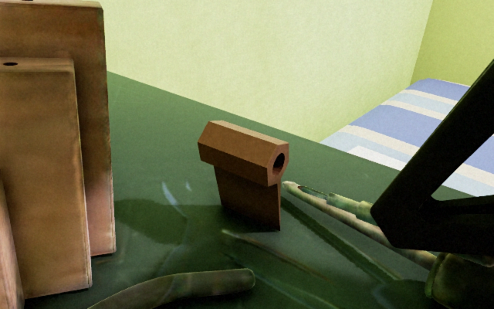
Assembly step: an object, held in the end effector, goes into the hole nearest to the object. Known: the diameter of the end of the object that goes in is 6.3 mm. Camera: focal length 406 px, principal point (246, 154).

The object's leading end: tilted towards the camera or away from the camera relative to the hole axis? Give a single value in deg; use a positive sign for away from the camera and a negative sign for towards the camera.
1

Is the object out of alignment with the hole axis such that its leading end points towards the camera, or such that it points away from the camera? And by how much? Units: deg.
Away, 1°

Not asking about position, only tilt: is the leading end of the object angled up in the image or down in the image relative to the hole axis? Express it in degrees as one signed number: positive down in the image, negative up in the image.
1
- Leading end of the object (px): (297, 186)
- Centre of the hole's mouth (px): (278, 164)
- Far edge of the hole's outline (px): (282, 166)
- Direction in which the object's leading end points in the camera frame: [-0.83, -0.29, 0.48]
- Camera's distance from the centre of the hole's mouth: 15.0 cm
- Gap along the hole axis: 9.5 mm
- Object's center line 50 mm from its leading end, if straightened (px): (445, 243)
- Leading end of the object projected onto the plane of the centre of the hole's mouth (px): (275, 178)
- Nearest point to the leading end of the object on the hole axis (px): (301, 173)
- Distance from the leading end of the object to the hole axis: 5.2 mm
